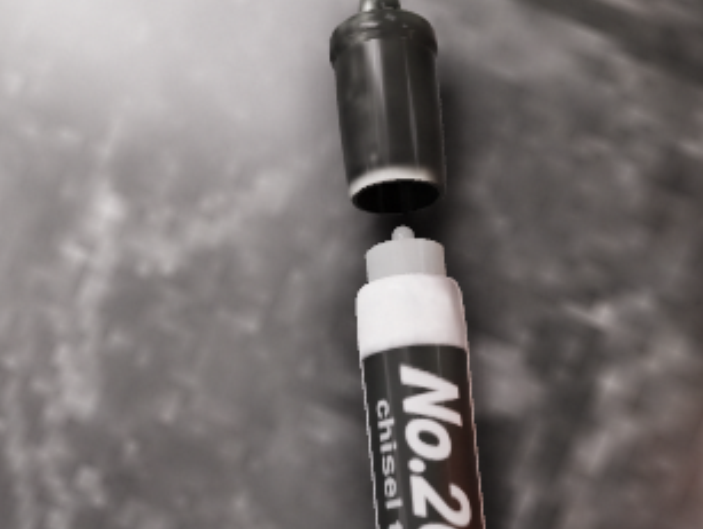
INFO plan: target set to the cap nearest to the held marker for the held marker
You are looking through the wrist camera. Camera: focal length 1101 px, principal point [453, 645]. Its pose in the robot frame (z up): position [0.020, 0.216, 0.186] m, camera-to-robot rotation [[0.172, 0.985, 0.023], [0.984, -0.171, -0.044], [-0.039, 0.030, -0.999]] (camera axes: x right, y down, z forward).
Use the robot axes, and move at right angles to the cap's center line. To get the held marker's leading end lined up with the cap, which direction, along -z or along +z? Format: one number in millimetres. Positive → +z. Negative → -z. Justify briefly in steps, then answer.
Move right ≈ -0.2 mm, along [0.08, 1.00, -0.05]
Move farther from the camera ≈ -1.8 mm, along [0.00, -0.05, -1.00]
z: -0.2 × -0.05 + -1.8 × -1.0 = 1.8 mm
=> 1.8
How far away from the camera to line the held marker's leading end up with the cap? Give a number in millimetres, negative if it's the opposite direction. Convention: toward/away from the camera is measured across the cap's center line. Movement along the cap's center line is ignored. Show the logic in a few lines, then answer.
Leading end at [402, 226], cap at [397, 197]
Gap along the axis ≈ 4.0 mm
Pushed straight in, it lands at [399, 201]
Its miss has a component of 4.3 px farther from the camera
Scale that way ≈ 2.4 px/mm
Offset = 4.3 / 2.4 = 1.8 mm
=> -1.8
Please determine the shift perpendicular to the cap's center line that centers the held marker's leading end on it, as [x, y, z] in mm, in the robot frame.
[0.0, -0.1, 1.8]
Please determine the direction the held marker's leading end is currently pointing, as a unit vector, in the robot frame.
[-1.00, 0.08, -0.02]
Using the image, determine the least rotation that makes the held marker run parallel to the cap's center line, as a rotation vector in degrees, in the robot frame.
[0, 1, 0]
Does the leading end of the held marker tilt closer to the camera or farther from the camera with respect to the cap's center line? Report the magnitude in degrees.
Farther, 1°
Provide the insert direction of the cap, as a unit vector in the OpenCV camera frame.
[-0.10, -1.00, -0.02]
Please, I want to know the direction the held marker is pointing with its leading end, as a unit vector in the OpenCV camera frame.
[-0.10, -1.00, 0.00]
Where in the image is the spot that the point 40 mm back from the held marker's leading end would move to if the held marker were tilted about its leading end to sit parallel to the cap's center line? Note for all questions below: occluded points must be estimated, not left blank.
[426, 475]
